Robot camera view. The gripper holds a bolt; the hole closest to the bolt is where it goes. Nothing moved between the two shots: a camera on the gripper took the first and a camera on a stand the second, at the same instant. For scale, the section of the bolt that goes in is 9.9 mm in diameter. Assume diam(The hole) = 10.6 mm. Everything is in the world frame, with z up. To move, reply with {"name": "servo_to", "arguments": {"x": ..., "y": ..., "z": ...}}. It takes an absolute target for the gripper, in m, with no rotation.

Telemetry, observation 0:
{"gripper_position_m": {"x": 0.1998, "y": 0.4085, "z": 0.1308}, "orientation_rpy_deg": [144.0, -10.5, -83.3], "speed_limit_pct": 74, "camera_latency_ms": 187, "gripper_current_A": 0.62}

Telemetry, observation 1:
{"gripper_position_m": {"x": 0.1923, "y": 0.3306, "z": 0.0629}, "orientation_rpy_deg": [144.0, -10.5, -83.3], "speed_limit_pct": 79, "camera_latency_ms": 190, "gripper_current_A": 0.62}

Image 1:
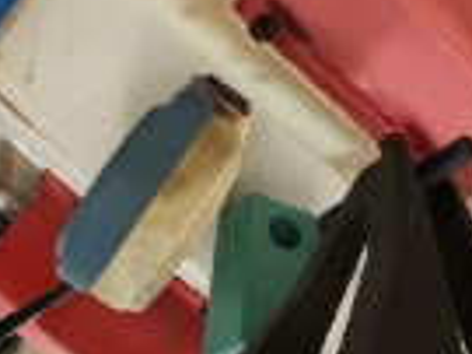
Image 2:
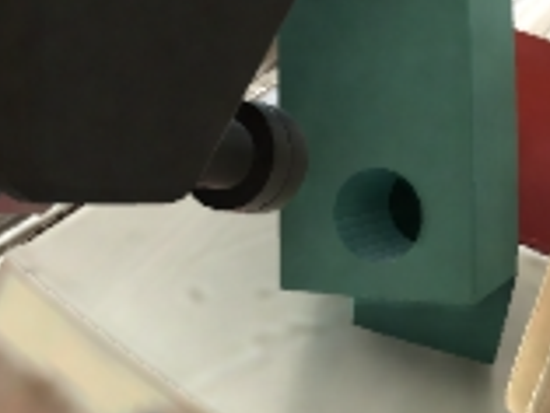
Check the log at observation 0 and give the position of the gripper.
{"x": 0.1998, "y": 0.4085, "z": 0.1308}
